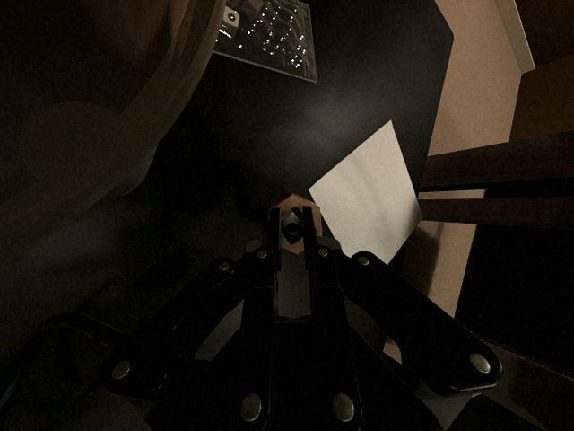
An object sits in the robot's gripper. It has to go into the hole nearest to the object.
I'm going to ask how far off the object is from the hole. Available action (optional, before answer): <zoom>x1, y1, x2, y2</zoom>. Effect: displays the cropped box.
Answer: <zoom>230, 190, 330, 290</zoom>
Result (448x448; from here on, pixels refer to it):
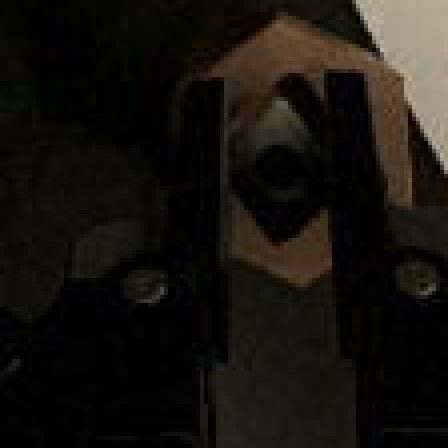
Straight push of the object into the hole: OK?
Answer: No. Swing the object's rear end 7 deg down in the image, pivoting on its leading end. Then guide it straight in.
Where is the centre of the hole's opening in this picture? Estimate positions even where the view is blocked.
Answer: (290, 156)
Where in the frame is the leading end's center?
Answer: (278, 163)
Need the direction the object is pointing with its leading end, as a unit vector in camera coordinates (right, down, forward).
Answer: [0.03, -0.04, 1.00]
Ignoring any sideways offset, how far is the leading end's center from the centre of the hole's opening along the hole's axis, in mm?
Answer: Unclear when looking along the axis: about 0 to 15 mm. A side view would settle it.
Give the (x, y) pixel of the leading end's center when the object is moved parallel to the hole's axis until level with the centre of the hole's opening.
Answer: (278, 159)
